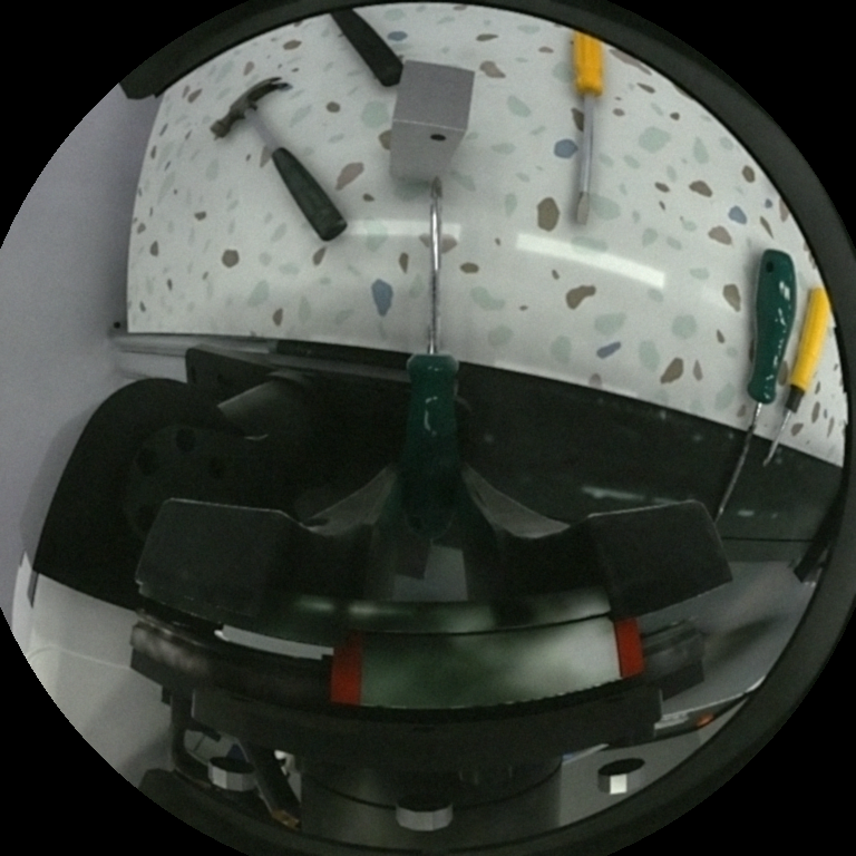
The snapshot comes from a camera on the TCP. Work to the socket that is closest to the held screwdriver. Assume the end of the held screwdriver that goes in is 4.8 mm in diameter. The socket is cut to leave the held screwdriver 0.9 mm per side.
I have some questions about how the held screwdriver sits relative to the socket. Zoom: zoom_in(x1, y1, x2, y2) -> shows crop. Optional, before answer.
zoom_in(350, 110, 500, 260)
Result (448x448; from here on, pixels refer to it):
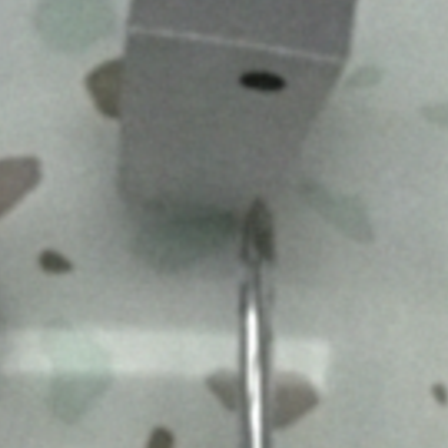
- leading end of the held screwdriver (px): (259, 197)
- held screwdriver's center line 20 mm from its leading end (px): (256, 331)
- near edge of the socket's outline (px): (263, 71)
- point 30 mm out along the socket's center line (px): (233, 274)
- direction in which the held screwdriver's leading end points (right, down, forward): [0.02, -0.93, -0.37]
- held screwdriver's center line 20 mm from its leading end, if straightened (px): (240, 331)

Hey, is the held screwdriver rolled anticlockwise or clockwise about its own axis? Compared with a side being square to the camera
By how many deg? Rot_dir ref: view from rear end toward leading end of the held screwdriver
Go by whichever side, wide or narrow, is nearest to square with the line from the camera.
Can't tell exactly from this view: probably between 39 degrees clockwise and 4 degrees anticlockwise. A closer look or another angle would help.

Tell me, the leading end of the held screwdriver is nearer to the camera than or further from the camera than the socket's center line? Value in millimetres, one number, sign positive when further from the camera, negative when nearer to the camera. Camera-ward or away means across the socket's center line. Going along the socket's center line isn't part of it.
3.9

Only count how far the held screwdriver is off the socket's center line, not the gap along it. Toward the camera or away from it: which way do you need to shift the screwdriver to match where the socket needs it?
Toward

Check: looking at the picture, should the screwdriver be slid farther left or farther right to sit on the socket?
Farther left

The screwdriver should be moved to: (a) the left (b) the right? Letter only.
a

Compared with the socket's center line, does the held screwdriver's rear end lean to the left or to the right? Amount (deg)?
6 degrees right
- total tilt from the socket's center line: 6 degrees
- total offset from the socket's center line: 4.3 mm
